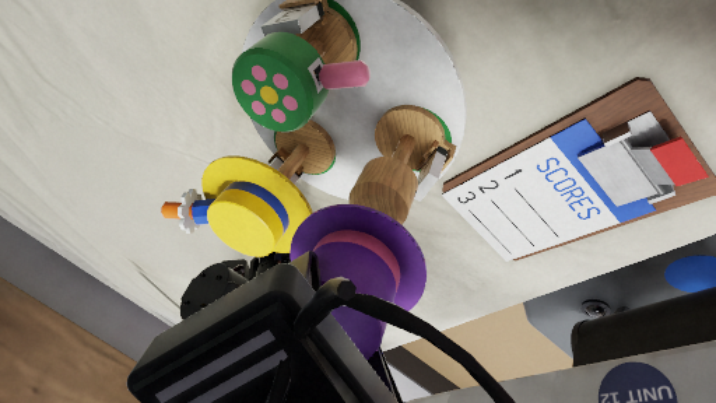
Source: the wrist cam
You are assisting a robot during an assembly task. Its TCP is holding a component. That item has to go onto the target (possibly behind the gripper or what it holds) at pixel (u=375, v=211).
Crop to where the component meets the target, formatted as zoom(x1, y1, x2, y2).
zoom(250, 100, 480, 330)
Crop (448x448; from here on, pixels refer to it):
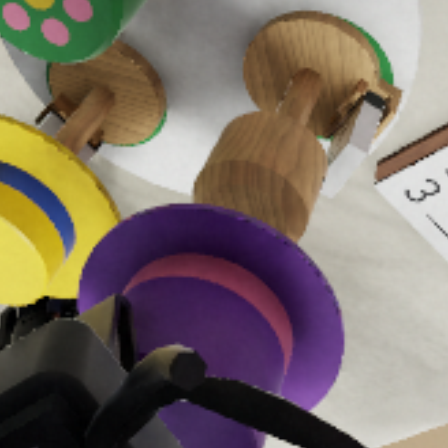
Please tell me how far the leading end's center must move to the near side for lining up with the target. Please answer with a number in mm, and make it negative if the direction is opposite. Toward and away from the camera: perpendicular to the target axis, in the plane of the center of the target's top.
3.5
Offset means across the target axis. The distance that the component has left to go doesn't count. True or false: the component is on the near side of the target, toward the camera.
False
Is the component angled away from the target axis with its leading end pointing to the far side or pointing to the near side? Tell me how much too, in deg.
far side, 14 degrees
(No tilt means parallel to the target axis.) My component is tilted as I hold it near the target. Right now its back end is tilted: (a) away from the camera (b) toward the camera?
b
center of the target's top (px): [243, 218]
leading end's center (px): [207, 322]
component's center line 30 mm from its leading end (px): [174, 394]
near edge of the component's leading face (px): [257, 218]
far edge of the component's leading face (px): [166, 410]
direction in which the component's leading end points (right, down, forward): [0.27, -0.46, 0.85]
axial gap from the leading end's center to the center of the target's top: 39.0 mm
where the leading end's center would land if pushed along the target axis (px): [250, 229]
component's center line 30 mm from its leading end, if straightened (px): [167, 411]
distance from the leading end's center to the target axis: 4.8 mm
